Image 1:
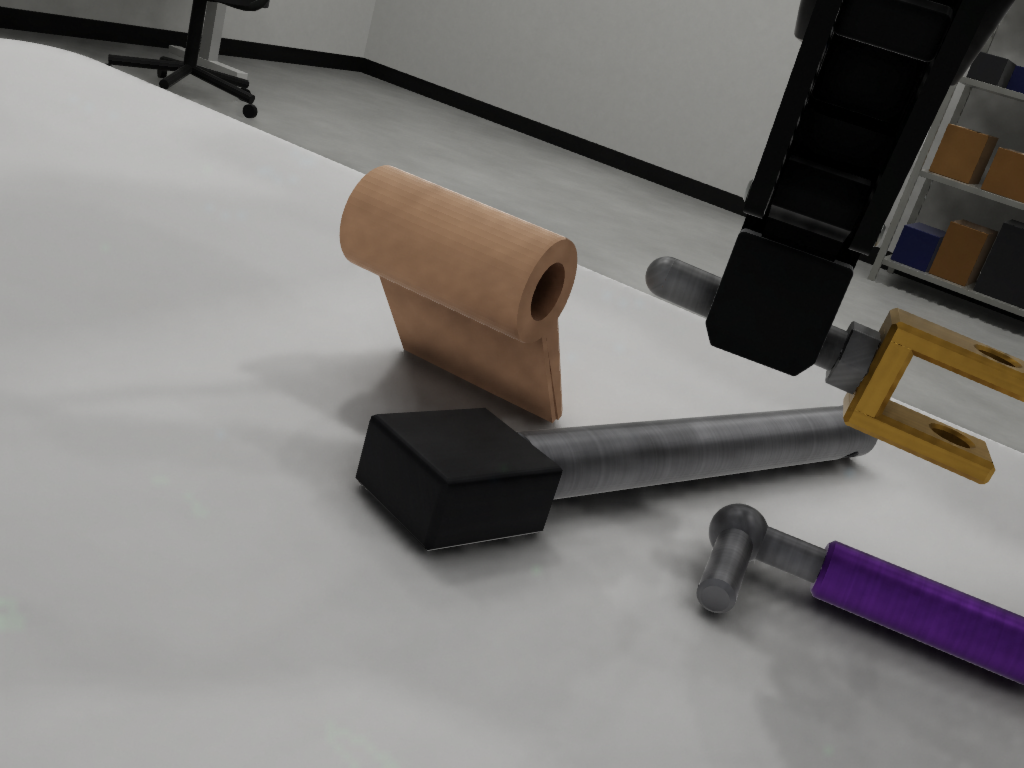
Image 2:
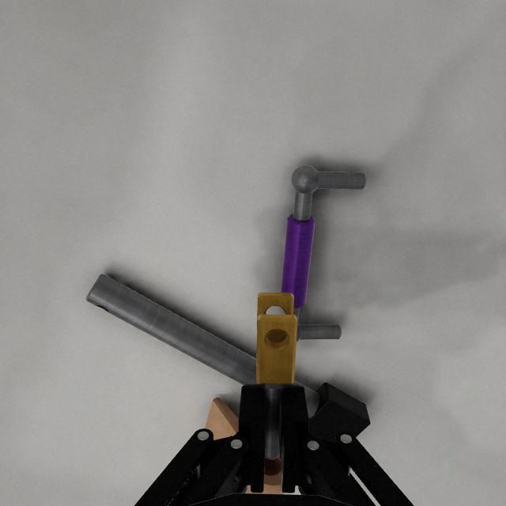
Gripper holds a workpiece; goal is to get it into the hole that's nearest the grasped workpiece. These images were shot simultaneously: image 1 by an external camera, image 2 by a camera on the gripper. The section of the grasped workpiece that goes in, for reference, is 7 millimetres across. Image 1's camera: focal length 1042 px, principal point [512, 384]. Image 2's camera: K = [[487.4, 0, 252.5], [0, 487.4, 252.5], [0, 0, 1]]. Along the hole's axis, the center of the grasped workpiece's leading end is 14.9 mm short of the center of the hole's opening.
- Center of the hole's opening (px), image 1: [548, 291]
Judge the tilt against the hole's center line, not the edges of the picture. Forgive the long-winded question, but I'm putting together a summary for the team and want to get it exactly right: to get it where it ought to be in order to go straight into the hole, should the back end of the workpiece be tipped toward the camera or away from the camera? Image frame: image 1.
Toward
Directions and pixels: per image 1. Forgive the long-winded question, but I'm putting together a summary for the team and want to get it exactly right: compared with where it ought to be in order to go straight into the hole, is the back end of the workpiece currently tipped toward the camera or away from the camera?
Away
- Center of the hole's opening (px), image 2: [268, 463]
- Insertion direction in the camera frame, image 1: [-0.83, -0.40, 0.40]
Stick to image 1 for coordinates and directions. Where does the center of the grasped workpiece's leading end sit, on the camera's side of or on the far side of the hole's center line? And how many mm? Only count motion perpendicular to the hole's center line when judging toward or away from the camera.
0.5 mm to the far side
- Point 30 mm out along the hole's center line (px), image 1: [702, 359]
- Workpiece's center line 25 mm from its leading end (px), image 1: [787, 329]
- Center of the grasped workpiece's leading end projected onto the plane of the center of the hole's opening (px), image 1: [572, 238]
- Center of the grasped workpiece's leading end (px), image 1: [647, 269]
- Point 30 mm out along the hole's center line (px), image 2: [289, 408]
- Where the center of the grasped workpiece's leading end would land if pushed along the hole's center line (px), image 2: [260, 483]
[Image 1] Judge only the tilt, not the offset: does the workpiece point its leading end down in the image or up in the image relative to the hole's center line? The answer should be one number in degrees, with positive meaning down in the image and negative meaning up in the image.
-1
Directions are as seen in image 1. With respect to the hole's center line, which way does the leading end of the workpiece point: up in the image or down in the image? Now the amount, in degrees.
1° up
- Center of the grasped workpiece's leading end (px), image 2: [270, 456]
